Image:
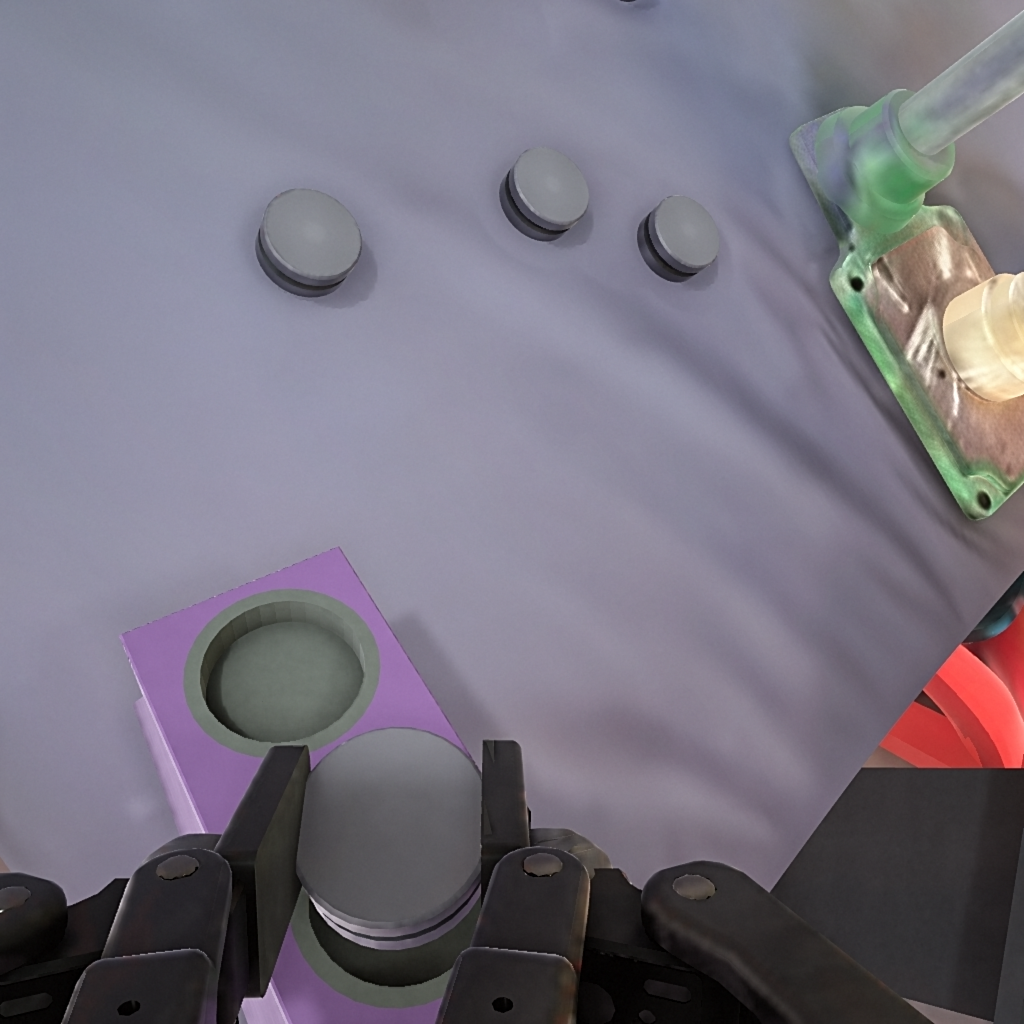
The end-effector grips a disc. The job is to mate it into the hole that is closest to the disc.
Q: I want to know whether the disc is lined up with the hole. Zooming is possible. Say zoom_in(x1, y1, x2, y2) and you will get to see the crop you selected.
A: zoom_in(140, 584, 580, 1024)
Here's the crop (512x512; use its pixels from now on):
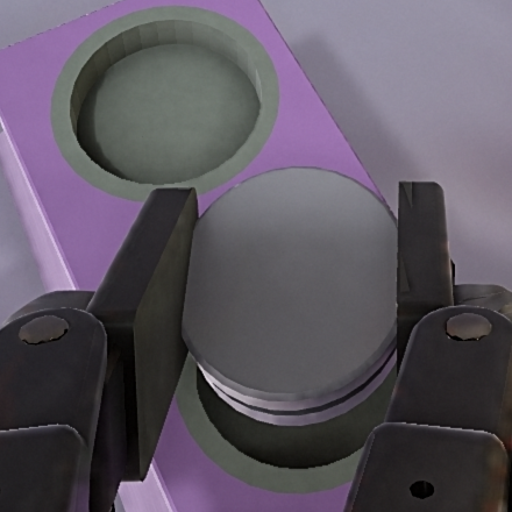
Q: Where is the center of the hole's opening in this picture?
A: [303, 350]
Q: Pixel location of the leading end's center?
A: [301, 310]
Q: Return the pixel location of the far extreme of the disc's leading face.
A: [309, 207]
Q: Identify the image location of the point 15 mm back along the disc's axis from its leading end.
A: [293, 275]
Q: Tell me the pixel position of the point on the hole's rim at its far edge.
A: [311, 246]
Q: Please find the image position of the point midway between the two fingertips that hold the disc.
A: [298, 246]
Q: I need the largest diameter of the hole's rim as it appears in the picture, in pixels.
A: 226 px
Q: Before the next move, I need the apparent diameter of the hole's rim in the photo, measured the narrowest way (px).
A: 214 px
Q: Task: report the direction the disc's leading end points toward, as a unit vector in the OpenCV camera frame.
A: [-0.02, 0.63, 0.78]
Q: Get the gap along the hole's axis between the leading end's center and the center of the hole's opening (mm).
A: 26 mm
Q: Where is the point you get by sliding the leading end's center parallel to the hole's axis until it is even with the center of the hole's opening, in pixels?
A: [297, 362]
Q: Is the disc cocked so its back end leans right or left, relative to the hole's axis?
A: left
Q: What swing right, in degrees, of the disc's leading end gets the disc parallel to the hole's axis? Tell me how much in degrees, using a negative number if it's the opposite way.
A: -6
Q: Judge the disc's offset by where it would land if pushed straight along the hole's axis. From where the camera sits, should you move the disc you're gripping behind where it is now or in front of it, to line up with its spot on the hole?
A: Behind
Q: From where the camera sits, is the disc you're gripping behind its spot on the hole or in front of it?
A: In front
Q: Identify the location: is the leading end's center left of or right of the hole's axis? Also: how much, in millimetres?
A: left, 1 mm
